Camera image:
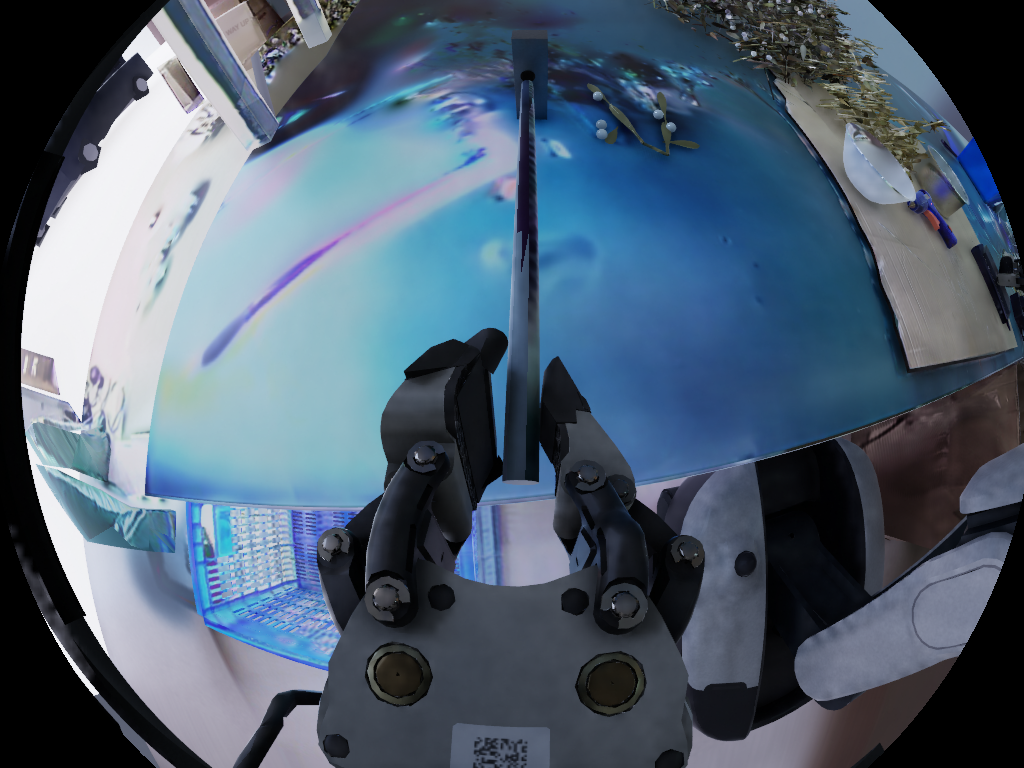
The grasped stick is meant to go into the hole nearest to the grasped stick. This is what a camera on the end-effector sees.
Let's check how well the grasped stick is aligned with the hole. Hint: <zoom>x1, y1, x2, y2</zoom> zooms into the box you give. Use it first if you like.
<zoom>470, 30, 570, 130</zoom>
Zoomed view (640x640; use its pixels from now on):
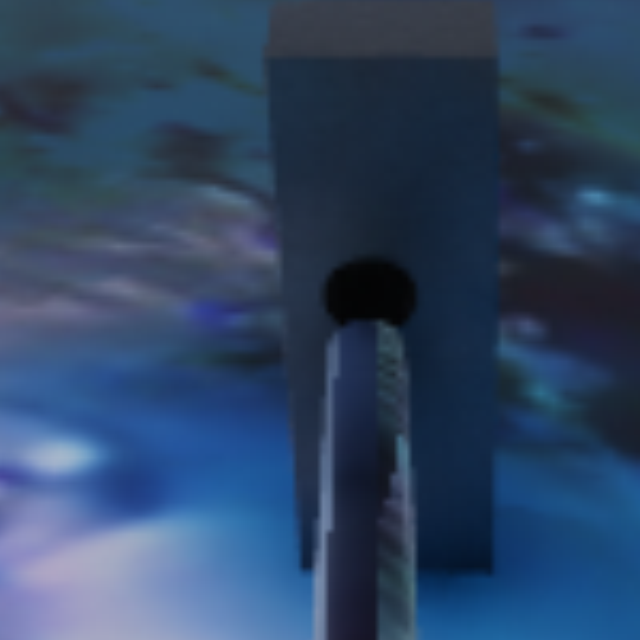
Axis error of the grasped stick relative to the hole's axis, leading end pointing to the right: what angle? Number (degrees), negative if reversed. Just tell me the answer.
-1
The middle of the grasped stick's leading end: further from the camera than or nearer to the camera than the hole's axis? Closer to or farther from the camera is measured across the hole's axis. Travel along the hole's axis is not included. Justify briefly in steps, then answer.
Leading end at (367,352), hole at (370,296)
Gap along the axis ≈ 3.6 mm
Pushed straight in, it lands at (367,341)
Its miss has a component of 44.9 px further from the camera
Scale that way ≈ 5.93 px/mm
Offset = 44.9 / 5.93 = 7.6 mm
=> Further
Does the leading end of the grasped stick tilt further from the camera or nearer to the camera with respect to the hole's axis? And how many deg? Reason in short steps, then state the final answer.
If it were straight, the grasped stick would be seen about 29° from end-on
It's seen about 19° from end-on
Its tail end leans 29 - 19 = 10° nearer to the camera, so its leading end points further from the camera
=> 10° further
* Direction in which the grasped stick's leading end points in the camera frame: [0.03, -0.92, 0.40]
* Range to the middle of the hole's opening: 34.1 cm
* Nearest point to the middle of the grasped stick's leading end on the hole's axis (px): (369,307)
